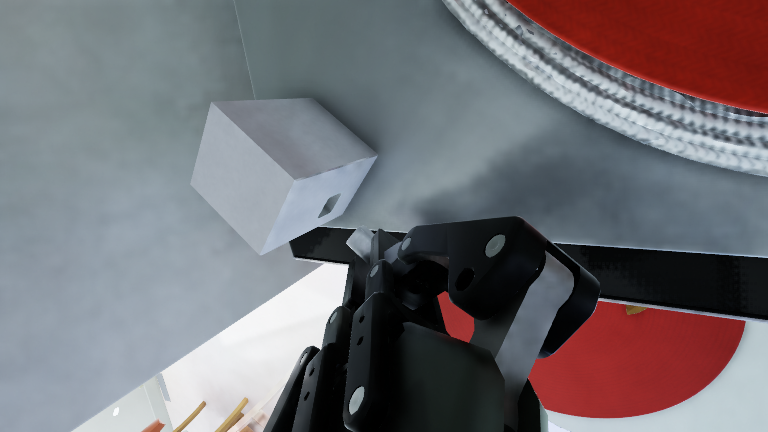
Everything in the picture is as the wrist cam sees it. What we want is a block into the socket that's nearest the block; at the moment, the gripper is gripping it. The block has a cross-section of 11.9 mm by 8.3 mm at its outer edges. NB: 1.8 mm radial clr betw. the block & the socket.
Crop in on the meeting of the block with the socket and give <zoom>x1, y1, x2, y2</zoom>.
<zoom>290, 160, 390, 260</zoom>
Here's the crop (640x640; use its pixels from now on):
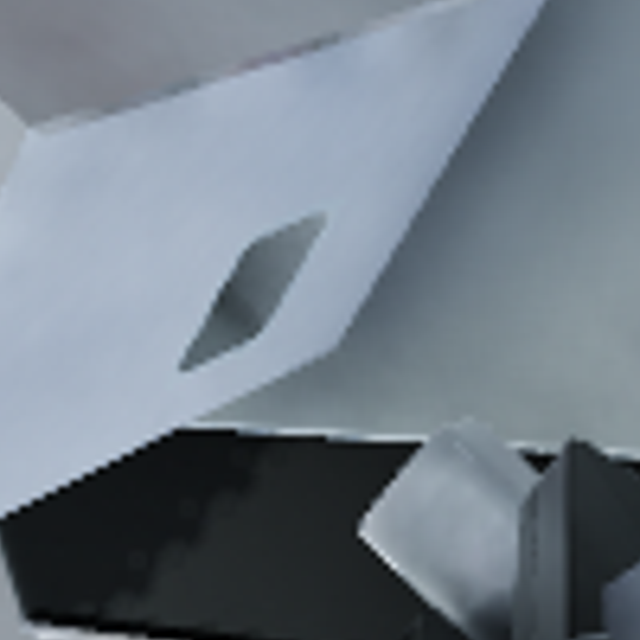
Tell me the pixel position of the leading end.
(412, 469)
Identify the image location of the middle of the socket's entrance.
(254, 292)
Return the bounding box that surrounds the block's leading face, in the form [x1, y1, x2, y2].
[348, 408, 476, 531]
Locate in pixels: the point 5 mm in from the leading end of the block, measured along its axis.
(457, 511)
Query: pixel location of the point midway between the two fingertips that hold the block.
(584, 625)
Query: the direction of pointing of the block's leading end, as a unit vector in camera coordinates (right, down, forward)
[-0.73, -0.67, 0.17]
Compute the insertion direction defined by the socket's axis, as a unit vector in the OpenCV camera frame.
[-0.73, -0.66, 0.19]
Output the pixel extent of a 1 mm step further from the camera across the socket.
4.0
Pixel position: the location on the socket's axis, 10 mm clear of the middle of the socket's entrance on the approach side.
(341, 373)
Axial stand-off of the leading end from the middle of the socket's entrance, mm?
19.2 mm
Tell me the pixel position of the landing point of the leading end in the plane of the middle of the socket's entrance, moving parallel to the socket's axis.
(246, 313)
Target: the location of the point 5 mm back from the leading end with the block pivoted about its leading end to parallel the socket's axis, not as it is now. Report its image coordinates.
(457, 510)
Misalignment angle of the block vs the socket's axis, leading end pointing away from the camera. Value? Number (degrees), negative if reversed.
-1.5
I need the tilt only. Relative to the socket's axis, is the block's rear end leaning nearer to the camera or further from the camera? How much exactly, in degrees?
1.5° further
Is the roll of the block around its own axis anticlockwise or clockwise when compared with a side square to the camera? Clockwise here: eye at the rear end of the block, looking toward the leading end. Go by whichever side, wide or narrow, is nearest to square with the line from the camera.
anticlockwise
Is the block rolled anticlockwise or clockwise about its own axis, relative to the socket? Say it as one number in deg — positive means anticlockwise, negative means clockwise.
-16.6
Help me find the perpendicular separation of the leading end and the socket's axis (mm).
2.8
